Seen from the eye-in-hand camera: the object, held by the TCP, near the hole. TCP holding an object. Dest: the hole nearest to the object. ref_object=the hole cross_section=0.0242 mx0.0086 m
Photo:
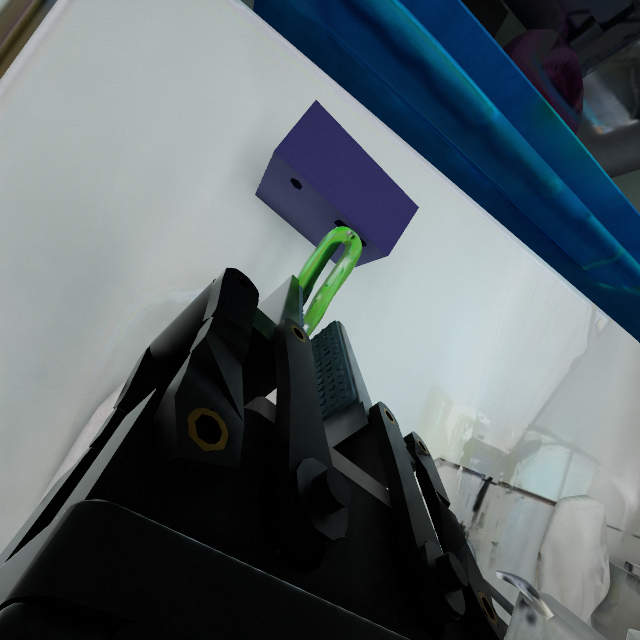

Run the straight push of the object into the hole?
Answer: No. Tilt the object's rear end 3 degrees away from the camera, pivoting on its leading end. Twist it 4 degrees clockwise, as seen from its rear end. Move the object 12.7 mm away from the camera. Then guide it straight in.

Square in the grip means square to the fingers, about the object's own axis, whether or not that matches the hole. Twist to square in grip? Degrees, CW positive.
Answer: +10°

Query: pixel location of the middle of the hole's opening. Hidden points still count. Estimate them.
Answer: x=350, y=233

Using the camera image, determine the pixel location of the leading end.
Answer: x=351, y=232

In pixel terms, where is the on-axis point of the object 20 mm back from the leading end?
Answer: x=334, y=259

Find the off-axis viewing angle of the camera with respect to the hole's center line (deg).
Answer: 61 degrees

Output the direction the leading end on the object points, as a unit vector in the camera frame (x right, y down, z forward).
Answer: [0.51, -0.82, 0.27]

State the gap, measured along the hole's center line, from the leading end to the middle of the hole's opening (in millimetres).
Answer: 6.3 mm

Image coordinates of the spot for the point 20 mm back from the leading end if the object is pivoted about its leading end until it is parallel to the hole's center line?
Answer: x=332, y=259

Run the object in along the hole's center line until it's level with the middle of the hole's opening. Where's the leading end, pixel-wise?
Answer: x=357, y=224
